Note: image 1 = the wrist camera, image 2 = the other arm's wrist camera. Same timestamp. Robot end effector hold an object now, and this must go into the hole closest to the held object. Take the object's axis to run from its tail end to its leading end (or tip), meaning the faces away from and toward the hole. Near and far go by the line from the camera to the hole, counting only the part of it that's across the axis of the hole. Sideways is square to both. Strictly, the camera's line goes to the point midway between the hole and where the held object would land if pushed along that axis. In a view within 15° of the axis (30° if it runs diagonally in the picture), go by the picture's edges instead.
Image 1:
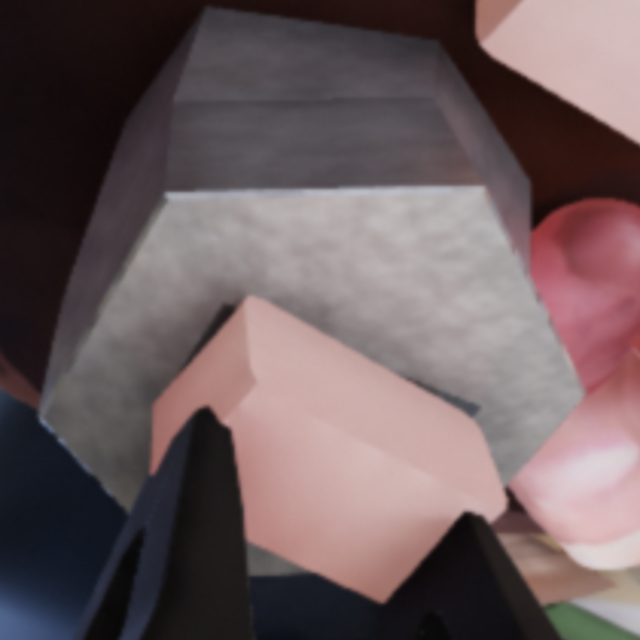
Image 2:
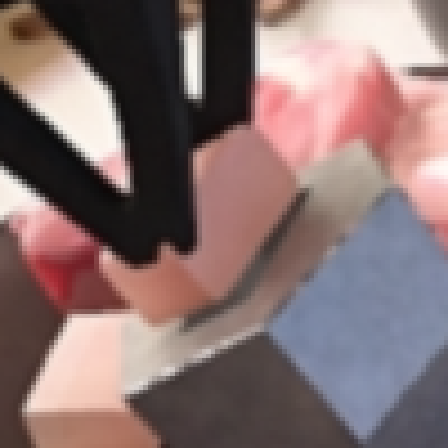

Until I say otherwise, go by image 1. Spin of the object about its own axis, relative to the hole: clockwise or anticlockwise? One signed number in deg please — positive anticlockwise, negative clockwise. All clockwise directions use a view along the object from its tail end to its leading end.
-8
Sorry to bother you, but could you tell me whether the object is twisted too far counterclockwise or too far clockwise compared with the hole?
Clockwise
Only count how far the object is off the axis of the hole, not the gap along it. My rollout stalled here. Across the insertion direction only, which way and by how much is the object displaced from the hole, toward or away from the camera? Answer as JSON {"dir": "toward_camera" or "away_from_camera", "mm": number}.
{"dir": "toward_camera", "mm": 2.5}
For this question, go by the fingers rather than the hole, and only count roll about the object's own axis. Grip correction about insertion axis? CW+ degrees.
-10°
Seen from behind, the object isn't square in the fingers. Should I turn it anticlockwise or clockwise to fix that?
anticlockwise
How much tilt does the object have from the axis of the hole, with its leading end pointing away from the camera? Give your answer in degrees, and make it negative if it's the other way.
-1
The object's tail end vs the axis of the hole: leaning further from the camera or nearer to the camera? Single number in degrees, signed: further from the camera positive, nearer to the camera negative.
+1
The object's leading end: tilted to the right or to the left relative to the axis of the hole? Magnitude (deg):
0°
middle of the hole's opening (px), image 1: (320, 412)
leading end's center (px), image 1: (320, 408)
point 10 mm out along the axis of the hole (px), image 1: (328, 461)
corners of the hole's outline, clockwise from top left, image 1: (229, 294), (482, 407), (396, 508), (151, 414)
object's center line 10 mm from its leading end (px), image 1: (329, 458)
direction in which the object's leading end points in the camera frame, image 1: [-0.11, -0.46, 0.88]
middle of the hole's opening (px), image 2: (244, 257)
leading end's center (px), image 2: (228, 258)
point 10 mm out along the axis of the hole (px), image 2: (214, 221)
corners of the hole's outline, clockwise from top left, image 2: (238, 223), (314, 183), (251, 297), (172, 337)
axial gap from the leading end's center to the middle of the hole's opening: 2.1 mm
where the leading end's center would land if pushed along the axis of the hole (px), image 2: (235, 265)
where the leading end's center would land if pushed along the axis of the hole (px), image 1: (318, 398)
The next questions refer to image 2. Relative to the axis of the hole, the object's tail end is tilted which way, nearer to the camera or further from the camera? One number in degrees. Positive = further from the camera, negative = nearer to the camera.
0
